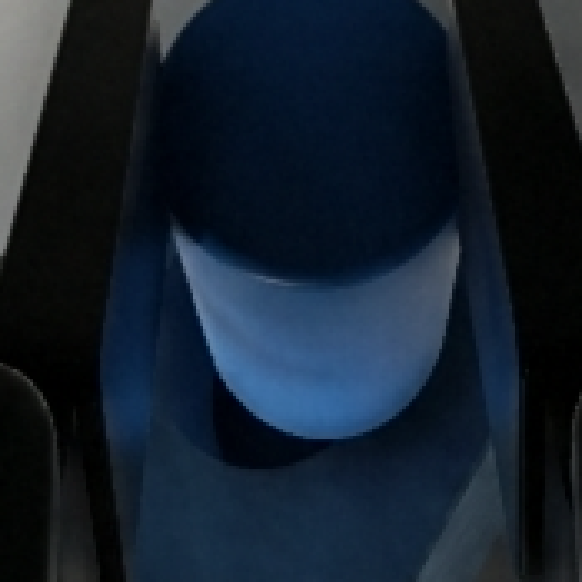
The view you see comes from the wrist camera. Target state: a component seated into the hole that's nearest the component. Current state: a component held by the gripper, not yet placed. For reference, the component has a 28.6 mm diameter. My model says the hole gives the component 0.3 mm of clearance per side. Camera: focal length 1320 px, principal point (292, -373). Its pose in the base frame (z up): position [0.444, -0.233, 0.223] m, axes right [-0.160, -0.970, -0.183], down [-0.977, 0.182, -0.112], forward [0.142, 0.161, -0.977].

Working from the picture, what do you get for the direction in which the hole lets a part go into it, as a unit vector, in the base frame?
[-0.57, 0.06, -0.82]

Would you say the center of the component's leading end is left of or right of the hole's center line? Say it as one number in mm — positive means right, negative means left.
+7.9

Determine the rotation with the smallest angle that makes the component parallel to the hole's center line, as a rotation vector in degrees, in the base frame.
[-7, 0, 5]

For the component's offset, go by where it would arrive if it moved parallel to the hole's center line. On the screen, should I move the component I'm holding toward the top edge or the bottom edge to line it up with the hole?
bottom

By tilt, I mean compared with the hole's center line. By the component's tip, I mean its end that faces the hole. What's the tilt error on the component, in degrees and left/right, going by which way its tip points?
8.3° left

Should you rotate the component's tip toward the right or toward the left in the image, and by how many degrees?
Toward the right, 8.3°
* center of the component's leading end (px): (324, 302)
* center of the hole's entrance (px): (265, 327)
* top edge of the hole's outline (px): (267, 202)
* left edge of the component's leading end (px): (204, 303)
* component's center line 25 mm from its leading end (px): (320, 233)
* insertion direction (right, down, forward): [0.18, 0.66, 0.73]
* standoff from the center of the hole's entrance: 4.2 mm
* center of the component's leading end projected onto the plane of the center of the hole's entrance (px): (330, 312)
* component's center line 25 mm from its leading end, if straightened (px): (285, 234)
